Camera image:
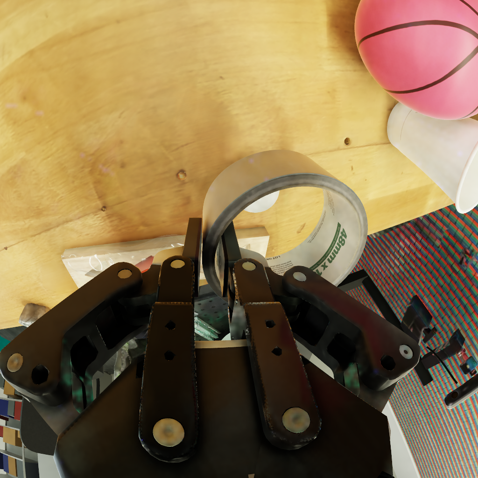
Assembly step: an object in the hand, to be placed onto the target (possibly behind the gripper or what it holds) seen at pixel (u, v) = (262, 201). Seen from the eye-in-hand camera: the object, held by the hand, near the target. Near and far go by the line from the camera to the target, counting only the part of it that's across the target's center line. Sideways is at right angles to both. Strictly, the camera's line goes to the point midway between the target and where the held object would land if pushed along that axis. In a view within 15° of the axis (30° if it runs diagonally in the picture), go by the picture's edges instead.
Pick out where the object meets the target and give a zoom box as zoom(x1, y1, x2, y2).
zoom(170, 140, 350, 320)
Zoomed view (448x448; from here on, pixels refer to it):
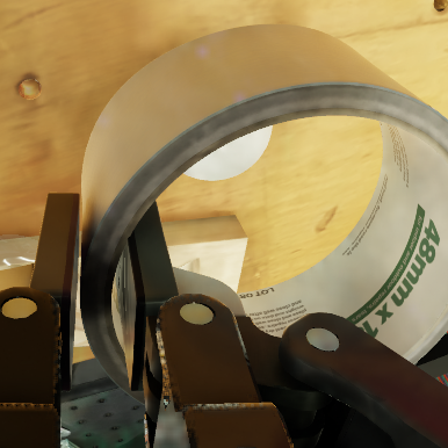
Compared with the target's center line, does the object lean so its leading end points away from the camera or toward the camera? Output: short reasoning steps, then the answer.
If it were straight, the object would be seen about 42° from end-on
It's seen about 32° from end-on
Its tail end leans 42 - 32 = 10° toward the camera, so its leading end points away from the camera
Final answer: away
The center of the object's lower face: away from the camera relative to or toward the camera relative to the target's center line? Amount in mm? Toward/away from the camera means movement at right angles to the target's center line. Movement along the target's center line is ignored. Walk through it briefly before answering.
Leading end at (251, 184), target at (230, 151)
Gap along the axis ≈ 20.5 mm
Pushed straight on, it lands at (228, 144)
Its miss has a component of 7.3 px toward the camera
Scale that way ≈ 2.61 px/mm
Offset = 7.3 / 2.61 = 2.8 mm
Final answer: toward, 2.8 mm
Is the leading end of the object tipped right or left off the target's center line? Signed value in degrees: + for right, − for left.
1
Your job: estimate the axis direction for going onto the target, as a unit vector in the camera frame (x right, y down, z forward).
[-0.24, -0.66, 0.72]
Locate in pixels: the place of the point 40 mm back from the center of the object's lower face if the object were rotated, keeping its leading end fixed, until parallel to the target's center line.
(309, 287)
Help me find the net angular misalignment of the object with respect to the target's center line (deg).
10 degrees
